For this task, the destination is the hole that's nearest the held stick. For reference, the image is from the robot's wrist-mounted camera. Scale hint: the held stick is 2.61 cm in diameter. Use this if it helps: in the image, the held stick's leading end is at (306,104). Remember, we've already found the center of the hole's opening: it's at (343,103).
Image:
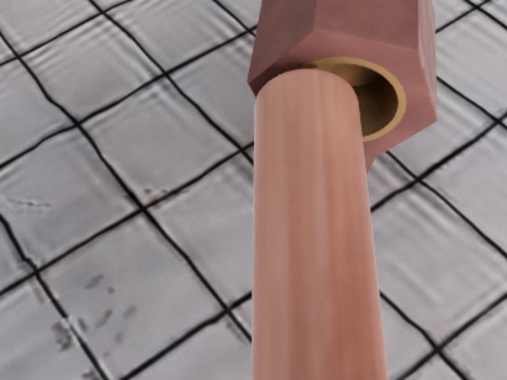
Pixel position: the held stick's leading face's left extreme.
(254,104)

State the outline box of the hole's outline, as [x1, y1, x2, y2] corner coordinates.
[290, 63, 398, 138]

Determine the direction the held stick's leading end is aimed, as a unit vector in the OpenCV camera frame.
[-0.04, -0.80, 0.60]

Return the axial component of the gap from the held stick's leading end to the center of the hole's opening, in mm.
6 mm

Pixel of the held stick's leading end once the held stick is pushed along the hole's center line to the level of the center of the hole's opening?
(308,87)

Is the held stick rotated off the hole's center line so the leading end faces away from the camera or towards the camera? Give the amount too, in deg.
Away, 2 degrees

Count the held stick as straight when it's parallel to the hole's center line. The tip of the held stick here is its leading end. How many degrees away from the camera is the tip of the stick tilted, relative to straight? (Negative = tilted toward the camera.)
2°

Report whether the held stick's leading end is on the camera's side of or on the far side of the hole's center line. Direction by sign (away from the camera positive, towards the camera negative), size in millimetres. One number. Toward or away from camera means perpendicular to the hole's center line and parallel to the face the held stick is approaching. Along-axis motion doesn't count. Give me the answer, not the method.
-5

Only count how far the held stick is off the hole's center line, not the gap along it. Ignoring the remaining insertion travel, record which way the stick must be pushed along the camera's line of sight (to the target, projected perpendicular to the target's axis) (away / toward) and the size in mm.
Away, 5 mm

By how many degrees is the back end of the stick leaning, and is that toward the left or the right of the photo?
7°, toward the right.

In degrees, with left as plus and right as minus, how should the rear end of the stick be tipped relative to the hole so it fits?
+7°
